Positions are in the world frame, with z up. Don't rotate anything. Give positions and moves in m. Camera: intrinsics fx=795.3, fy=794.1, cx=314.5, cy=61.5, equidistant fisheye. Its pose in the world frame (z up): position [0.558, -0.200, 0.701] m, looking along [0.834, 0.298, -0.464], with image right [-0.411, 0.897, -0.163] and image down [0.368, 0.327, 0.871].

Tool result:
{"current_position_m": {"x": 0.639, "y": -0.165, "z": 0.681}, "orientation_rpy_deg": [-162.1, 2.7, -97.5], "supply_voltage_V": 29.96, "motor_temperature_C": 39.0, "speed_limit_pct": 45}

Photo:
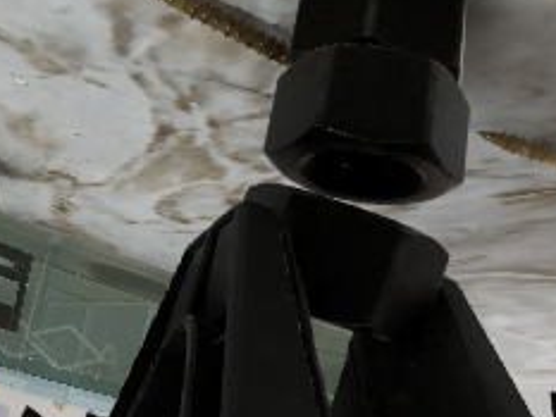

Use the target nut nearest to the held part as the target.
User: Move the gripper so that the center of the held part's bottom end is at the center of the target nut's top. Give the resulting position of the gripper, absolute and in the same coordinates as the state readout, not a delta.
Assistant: {"x": 0.640, "y": -0.164, "z": 0.676}
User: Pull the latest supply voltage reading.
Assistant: 29.96 V
